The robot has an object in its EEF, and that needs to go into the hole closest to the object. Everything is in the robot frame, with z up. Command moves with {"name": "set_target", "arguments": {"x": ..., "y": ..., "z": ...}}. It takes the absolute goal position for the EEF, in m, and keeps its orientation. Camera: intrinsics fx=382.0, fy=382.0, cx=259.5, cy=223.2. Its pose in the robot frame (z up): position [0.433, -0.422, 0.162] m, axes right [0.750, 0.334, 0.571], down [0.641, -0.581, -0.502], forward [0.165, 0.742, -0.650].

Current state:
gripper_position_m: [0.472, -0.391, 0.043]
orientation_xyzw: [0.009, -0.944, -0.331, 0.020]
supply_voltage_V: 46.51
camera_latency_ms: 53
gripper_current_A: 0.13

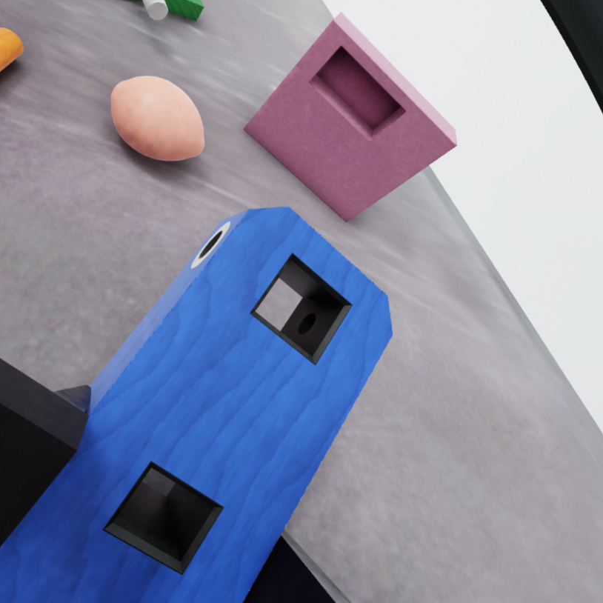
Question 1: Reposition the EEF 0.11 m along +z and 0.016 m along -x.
{"name": "set_target", "arguments": {"x": 0.456, "y": -0.391, "z": 0.153}}
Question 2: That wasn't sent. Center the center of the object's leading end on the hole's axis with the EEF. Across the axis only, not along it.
{"name": "set_target", "arguments": {"x": 0.468, "y": -0.391, "z": 0.031}}
